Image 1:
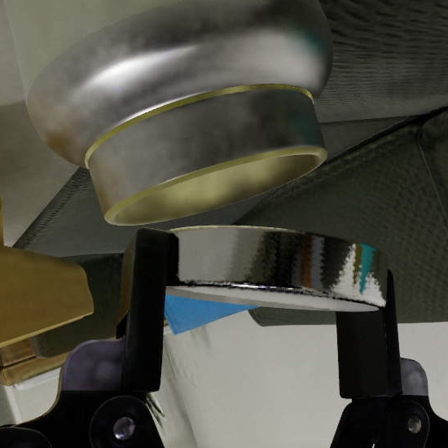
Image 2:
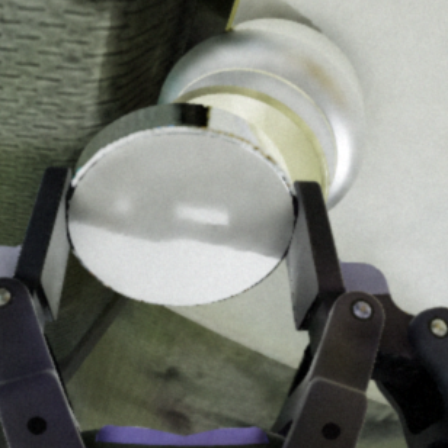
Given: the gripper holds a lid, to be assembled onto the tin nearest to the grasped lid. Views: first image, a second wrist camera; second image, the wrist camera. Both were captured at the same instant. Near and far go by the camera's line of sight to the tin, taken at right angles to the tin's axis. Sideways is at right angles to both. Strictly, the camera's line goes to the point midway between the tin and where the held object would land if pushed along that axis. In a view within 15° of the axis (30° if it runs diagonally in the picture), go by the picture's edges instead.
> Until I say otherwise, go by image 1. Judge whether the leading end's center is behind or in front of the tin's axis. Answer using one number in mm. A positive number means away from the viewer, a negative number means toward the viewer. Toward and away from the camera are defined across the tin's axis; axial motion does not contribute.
4
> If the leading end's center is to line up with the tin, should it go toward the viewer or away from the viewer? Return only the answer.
Toward
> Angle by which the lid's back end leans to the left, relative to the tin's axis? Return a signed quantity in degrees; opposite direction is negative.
22
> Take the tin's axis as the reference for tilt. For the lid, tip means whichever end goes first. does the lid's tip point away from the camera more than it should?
yes
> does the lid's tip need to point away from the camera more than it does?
no
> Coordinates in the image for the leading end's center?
(271, 252)
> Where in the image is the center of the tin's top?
(219, 192)
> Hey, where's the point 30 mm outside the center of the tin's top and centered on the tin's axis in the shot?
(252, 298)
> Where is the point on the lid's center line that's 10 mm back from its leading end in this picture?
(268, 287)
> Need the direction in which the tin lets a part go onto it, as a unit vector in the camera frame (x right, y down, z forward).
[-0.29, -0.96, -0.03]
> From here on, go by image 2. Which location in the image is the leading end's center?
(180, 202)
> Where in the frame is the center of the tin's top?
(233, 176)
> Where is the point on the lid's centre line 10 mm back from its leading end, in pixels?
(181, 224)
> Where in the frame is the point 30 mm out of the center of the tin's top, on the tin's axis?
(198, 233)
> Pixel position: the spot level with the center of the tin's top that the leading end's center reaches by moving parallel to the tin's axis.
(204, 168)
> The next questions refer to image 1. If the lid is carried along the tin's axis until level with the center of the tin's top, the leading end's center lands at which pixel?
(250, 185)
